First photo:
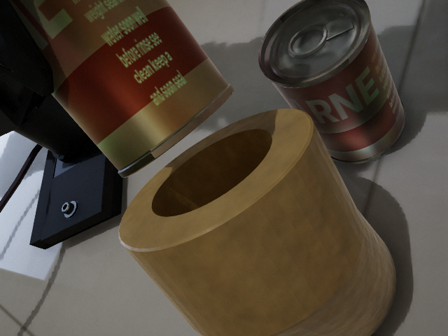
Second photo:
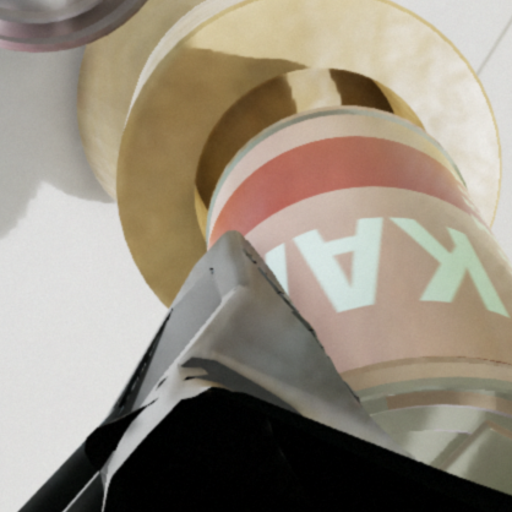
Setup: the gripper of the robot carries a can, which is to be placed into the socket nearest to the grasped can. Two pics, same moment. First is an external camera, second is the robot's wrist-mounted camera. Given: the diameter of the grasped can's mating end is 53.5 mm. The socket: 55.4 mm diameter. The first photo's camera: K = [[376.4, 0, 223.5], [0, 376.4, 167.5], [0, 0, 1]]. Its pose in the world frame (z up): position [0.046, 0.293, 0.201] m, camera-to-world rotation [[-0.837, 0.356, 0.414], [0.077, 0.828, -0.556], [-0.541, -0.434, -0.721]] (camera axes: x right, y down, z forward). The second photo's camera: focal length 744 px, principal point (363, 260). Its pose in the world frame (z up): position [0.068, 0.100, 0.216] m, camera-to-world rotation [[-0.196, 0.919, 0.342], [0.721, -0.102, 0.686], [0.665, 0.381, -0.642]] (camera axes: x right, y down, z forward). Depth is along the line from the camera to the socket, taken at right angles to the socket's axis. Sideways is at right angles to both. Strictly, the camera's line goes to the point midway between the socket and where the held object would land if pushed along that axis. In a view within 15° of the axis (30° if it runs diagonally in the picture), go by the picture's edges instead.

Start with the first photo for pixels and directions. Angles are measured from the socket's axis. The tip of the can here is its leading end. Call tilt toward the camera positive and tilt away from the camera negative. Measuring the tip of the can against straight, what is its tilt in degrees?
+8°
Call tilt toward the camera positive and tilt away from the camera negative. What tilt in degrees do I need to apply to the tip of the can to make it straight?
-8°
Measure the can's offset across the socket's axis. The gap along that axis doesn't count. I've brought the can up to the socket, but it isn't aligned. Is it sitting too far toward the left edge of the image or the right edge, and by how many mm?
The left edge, 2.4 mm
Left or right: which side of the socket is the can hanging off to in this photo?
left
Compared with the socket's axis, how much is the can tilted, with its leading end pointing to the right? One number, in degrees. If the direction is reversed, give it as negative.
5
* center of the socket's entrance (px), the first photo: (209, 169)
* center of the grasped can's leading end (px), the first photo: (178, 132)
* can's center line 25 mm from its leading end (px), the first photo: (135, 78)
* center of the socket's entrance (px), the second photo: (320, 193)
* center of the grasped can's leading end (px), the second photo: (340, 232)
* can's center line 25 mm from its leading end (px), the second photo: (355, 298)
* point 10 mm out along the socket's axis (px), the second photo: (328, 207)
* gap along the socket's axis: 19.4 mm
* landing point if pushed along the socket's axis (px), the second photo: (323, 203)
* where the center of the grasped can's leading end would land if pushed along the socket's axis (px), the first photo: (204, 172)
